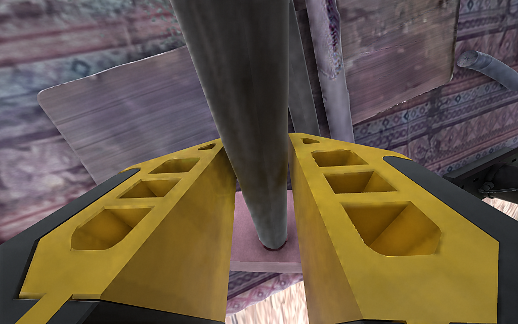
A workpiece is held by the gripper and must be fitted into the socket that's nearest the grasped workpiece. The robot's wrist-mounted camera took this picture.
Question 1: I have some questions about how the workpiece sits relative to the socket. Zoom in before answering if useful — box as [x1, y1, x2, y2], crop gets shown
[210, 170, 330, 290]
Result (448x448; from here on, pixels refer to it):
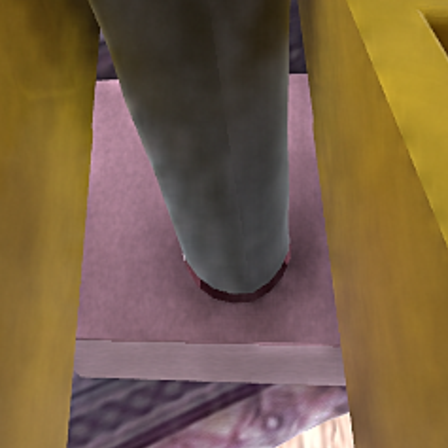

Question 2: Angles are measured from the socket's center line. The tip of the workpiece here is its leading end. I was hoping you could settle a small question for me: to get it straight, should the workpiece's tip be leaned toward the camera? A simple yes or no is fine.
Yes

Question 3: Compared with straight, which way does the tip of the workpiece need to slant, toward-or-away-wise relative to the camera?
Toward the camera

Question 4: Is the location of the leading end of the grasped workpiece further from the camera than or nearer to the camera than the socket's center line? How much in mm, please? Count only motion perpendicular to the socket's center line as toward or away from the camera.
2 mm nearer

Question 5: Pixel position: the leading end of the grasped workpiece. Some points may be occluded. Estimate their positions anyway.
[235, 236]

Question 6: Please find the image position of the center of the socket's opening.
[235, 245]

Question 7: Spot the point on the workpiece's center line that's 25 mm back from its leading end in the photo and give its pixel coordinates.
[226, 191]

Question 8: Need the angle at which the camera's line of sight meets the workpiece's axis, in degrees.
18

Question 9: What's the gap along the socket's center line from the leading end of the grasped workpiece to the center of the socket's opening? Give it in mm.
9 mm

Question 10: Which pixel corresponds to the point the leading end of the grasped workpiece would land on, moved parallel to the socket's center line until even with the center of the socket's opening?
[238, 253]

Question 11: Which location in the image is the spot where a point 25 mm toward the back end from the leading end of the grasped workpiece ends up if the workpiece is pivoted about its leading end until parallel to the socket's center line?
[222, 184]

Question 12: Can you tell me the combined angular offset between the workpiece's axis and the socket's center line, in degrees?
4
